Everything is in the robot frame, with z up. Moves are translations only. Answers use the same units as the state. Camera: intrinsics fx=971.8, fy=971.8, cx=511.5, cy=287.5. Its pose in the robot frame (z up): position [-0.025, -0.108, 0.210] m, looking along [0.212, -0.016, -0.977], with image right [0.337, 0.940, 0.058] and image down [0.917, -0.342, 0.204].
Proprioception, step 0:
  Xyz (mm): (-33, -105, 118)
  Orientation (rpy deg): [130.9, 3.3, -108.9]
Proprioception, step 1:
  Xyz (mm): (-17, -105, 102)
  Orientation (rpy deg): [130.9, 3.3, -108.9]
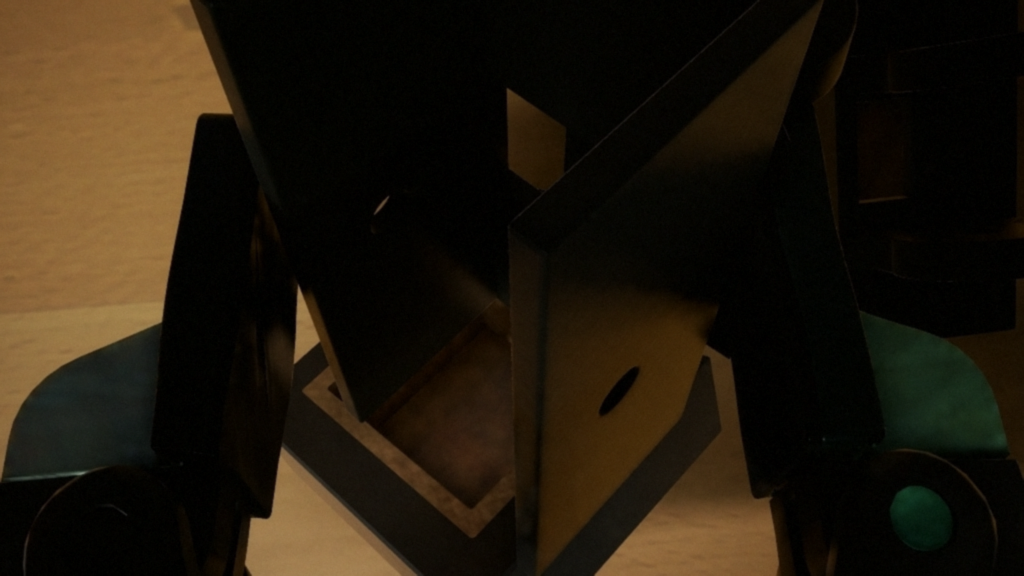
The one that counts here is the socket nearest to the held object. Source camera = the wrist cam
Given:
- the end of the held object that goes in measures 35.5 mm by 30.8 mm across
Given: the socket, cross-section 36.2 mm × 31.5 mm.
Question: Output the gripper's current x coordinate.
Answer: -17
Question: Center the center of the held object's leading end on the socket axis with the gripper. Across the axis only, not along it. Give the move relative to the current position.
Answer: (-10, -6, -14)
